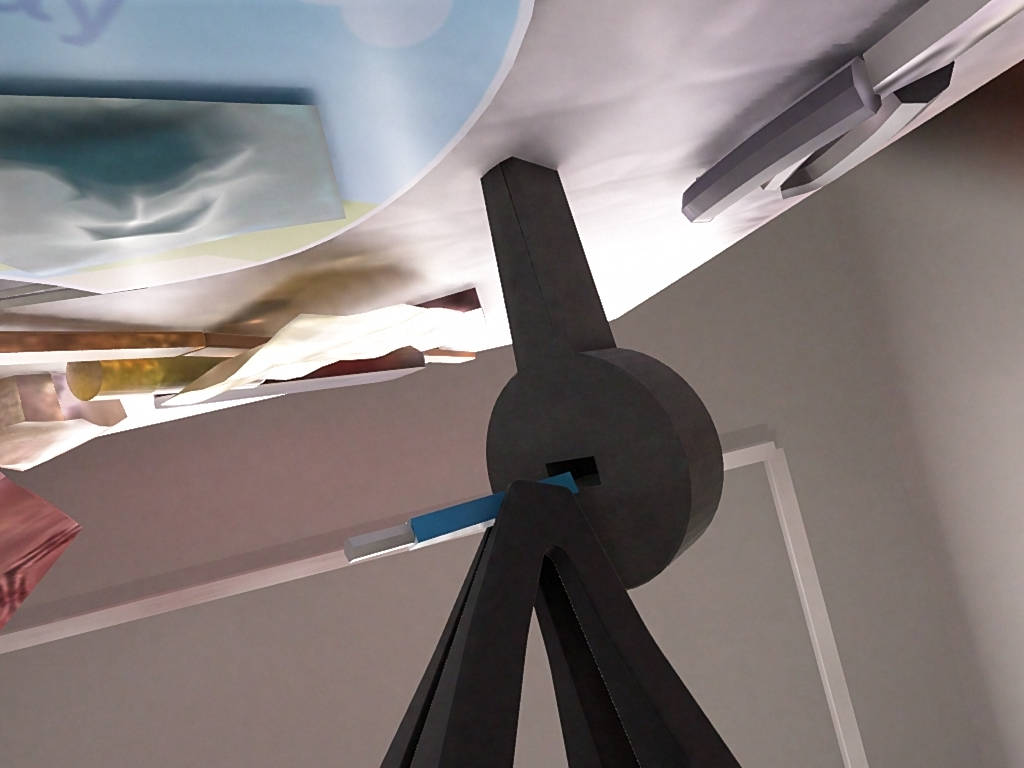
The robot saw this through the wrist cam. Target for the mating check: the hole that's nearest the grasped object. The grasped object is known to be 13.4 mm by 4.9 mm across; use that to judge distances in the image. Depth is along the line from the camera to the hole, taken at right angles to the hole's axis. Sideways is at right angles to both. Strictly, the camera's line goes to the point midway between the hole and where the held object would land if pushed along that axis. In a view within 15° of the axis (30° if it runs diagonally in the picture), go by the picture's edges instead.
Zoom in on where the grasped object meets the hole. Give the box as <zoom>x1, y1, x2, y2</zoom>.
<zoom>330, 270, 700, 640</zoom>
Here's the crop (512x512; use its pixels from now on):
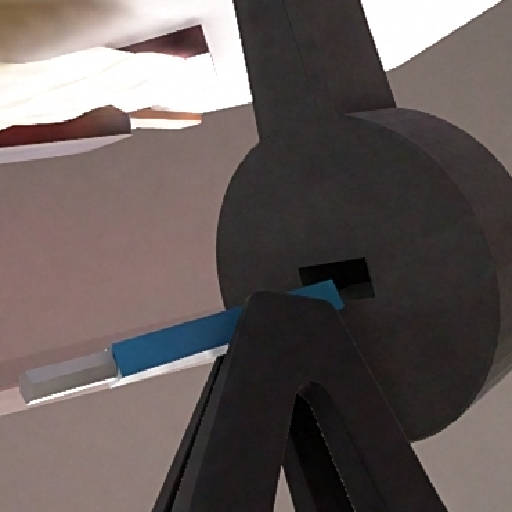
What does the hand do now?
Tilt the grasped object's rear end 6.2° toward the bottom of the picture and 10.7° toward the viewer, pivoting on its leading end. Roll it 17.2° clockwise, as seen from its rear end. Move the grasped object 3 mm toward the top of the picture and 3 mm away from the viewer. Then guide it straight in.
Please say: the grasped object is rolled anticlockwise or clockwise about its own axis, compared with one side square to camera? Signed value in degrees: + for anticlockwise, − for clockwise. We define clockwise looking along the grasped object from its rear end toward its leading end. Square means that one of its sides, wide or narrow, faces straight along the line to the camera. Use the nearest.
8.9
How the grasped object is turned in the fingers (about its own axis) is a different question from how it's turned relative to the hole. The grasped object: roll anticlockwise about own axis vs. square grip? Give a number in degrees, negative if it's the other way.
-1.4
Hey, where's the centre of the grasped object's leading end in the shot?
[321, 304]
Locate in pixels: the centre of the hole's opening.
[335, 281]
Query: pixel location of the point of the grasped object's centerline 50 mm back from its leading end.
[40, 387]
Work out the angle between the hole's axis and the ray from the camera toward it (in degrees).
38.0°
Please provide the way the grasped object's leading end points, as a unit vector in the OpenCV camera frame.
[0.80, -0.10, 0.60]
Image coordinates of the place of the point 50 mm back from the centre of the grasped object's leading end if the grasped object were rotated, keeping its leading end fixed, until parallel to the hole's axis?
[82, 415]
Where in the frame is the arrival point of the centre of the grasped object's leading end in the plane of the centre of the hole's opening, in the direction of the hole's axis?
[352, 289]
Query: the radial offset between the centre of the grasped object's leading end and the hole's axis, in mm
4 mm
